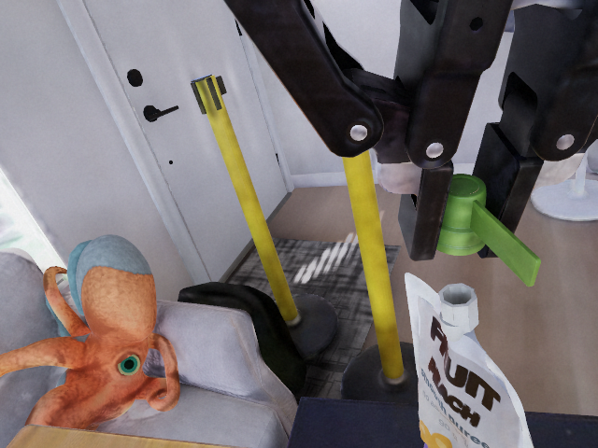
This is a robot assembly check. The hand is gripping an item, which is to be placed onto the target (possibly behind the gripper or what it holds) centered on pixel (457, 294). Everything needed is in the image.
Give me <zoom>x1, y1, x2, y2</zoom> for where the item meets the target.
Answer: <zoom>350, 170, 530, 350</zoom>
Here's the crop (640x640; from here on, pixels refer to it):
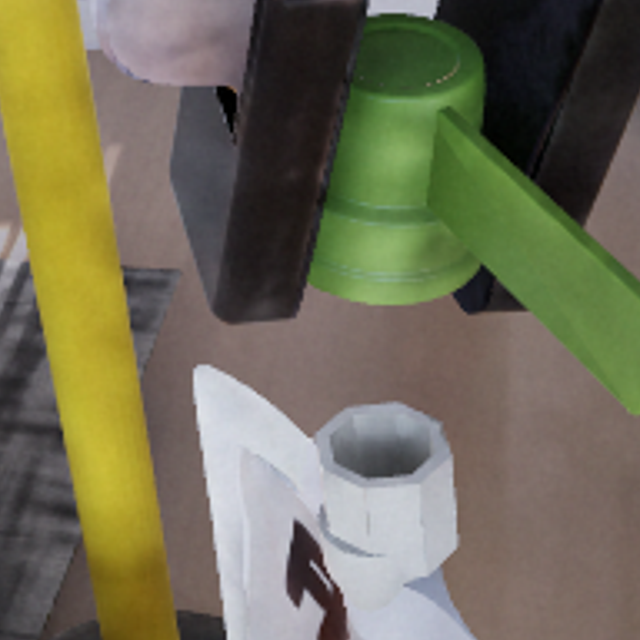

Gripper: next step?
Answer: Tilt the item's upper end 8 degrees left and 6 degrees to the far side, pivoting on its leading end. Shift the item 1 mm left and 1 mm to the near side. Then guide it straight on.

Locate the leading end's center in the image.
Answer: x=375, y=238

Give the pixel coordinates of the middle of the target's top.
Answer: x=381, y=444

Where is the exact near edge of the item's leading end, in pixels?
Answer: x=380, y=308

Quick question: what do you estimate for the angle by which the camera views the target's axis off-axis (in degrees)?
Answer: 48

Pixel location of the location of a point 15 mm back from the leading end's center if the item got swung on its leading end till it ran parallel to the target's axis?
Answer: x=362, y=93

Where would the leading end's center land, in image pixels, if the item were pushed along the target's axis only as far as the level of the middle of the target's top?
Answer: x=392, y=434

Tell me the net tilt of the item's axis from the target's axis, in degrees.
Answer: 10
